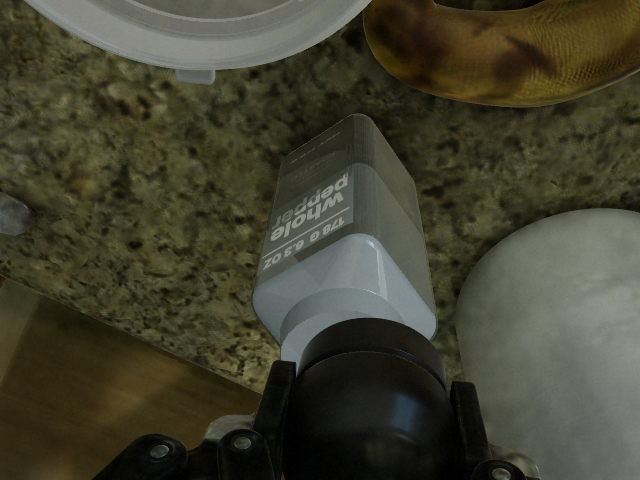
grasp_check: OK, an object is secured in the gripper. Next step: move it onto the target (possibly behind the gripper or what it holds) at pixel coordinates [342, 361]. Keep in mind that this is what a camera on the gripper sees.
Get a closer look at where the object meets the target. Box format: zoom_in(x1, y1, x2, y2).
zoom_in(190, 190, 480, 480)
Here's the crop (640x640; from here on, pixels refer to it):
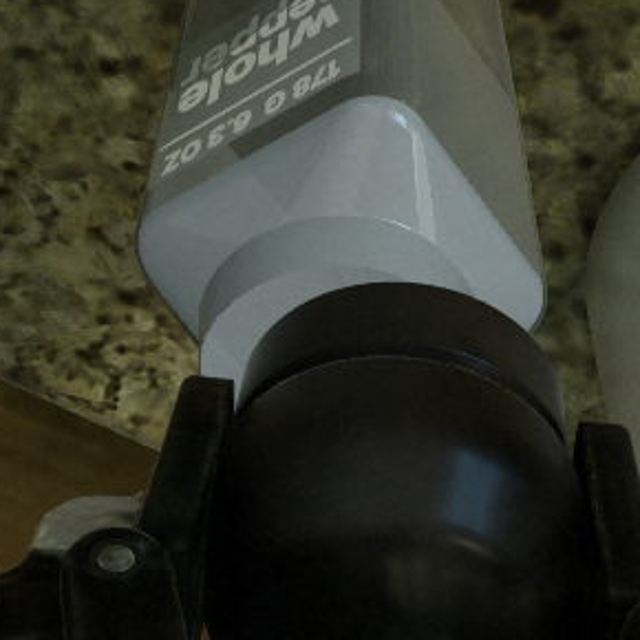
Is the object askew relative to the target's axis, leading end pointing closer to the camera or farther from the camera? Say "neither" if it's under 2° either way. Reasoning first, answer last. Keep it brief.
Leading end at (400, 406)
30 mm back along its center line: (392, 571)
If it were straight, that would be at (406, 573)
The difference has a component of 1.3 px closer to the camera
At about 5.23 px/mm, that's 1.3 / 5.23 = 0.2 mm
Its rear end leans asin(0.2 / 30) = 0° that way
So: neither
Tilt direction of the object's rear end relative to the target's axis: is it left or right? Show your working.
Leading end at (400, 406)
30 mm back along its center line: (392, 571)
If it were straight, that would be at (406, 573)
The difference has a component of 14.2 px left
At about 7.82 px/mm, that's 14.2 / 7.82 = 1.8 mm
Its rear end leans asin(1.8 / 30) = 3° that way, so its leading end points right
So: left
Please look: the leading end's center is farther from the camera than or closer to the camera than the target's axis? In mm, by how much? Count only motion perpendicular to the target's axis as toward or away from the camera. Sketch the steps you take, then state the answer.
Leading end at (400, 406), target at (337, 377)
Gap along the axis ≈ 4.4 mm
Pushed straight on, it lands at (399, 385)
Its miss has a component of 7.7 px farther from the camera
Scale that way ≈ 4.99 px/mm
Offset = 7.7 / 4.99 = 1.5 mm
So: farther, 1.5 mm
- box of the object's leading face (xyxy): [241, 278, 563, 520]
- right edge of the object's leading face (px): (565, 414)
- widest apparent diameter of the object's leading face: 322 px
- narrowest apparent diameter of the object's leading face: 239 px
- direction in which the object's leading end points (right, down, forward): [0.10, -0.53, 0.84]
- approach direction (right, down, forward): [0.04, -0.53, 0.85]
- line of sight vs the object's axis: 44°
